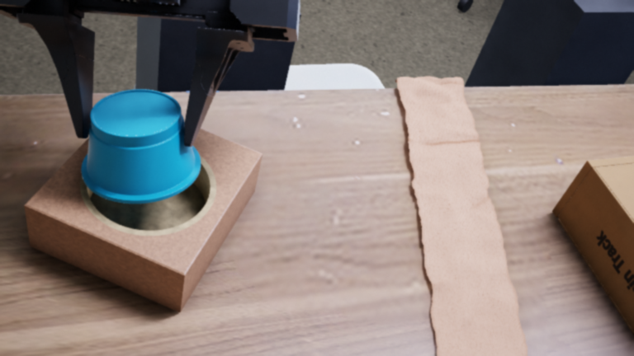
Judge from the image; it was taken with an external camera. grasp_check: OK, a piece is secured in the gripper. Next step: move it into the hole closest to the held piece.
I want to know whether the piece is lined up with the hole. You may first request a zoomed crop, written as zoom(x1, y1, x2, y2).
zoom(30, 50, 260, 280)
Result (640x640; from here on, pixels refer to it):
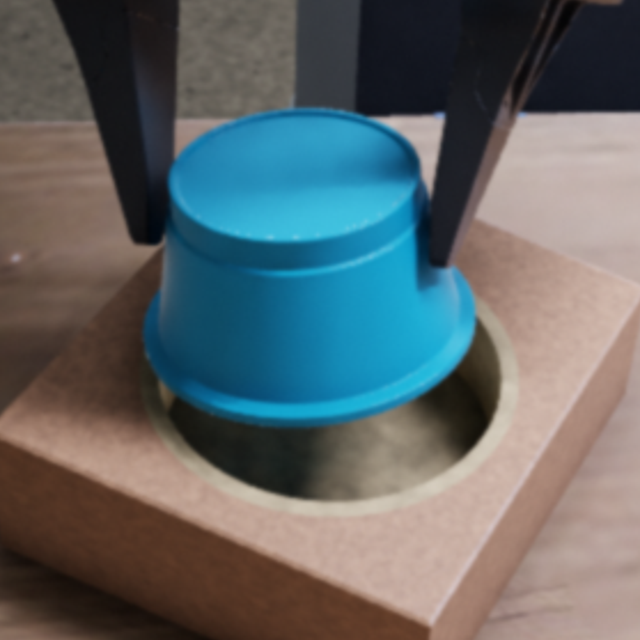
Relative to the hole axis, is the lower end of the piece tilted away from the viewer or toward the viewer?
Toward
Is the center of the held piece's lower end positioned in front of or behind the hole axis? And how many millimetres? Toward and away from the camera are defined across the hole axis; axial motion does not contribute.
Behind, 7.1 mm
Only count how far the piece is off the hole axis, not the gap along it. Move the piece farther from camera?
No
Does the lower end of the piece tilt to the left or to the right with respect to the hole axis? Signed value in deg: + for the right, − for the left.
7
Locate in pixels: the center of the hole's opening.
(333, 370)
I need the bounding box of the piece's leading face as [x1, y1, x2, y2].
[144, 233, 474, 427]
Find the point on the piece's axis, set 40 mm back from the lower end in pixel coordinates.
(297, 180)
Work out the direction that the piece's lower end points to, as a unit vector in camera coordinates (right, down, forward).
[-0.07, 0.79, 0.61]
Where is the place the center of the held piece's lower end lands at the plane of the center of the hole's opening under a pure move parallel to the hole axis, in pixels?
(311, 347)
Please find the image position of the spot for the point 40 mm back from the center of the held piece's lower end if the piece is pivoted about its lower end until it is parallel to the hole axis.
(317, 200)
